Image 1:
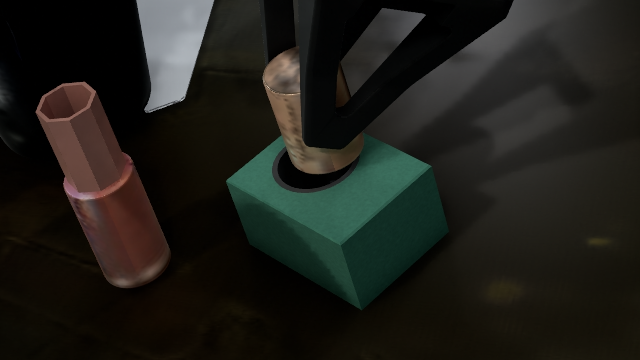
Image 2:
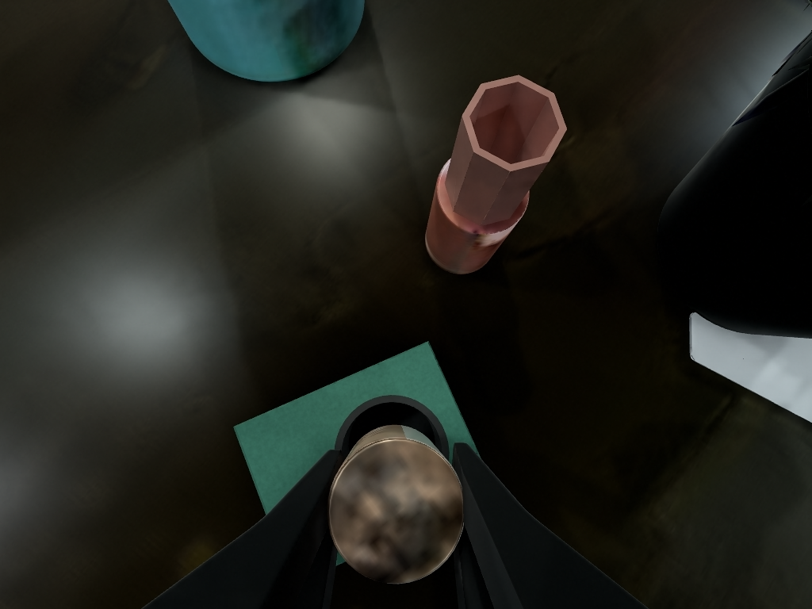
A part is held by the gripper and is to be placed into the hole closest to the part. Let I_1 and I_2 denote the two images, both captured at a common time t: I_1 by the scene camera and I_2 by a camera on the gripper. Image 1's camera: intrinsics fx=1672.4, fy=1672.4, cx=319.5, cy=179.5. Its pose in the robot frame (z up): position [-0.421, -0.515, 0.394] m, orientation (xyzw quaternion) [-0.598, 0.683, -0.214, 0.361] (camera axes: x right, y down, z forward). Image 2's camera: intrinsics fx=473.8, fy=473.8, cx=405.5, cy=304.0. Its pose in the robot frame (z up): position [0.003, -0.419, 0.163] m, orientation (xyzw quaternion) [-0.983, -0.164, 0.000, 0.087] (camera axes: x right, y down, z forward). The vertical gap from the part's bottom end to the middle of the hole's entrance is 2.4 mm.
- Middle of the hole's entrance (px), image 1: (315, 161)
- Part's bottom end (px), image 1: (327, 149)
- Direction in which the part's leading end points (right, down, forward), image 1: [0.25, 0.72, 0.64]
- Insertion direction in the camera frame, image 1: [0.24, 0.72, 0.65]
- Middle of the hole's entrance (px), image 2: (391, 453)
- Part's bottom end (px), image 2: (394, 475)
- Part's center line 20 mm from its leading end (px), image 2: (395, 491)
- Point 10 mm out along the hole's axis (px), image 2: (391, 459)
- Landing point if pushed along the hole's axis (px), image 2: (394, 474)
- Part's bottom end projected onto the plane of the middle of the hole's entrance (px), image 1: (329, 154)

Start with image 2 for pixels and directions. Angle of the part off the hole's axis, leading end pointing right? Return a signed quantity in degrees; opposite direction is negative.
0

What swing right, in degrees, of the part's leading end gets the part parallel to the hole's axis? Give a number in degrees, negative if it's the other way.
0

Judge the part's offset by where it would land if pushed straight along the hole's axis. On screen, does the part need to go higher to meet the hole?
Yes

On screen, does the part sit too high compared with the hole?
No

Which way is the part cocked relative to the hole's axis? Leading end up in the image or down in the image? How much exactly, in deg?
1° down

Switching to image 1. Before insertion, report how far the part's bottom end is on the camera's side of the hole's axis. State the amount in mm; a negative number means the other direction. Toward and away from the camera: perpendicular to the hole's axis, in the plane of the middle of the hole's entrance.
-1.5

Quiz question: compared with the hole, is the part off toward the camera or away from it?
Away from it
